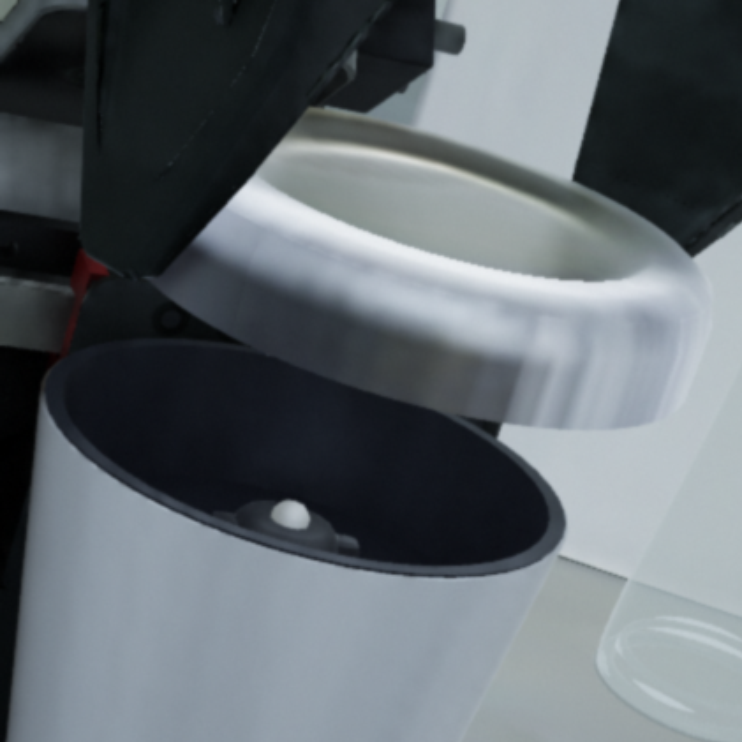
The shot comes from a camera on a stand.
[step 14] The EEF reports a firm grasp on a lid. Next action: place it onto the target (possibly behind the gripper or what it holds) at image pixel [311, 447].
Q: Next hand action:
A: Move the lid 6.1 mm left and 1.2 mm to the far side. Then push it straight on.
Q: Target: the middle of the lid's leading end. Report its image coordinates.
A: x=411, y=304
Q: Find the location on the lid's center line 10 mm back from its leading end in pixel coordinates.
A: x=436, y=220
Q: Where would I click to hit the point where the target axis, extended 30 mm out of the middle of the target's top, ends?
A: x=384, y=202
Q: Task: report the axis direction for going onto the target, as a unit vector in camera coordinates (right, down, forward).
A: [-0.30, 0.90, 0.30]
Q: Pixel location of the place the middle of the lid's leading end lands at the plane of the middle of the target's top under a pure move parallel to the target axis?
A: x=362, y=465
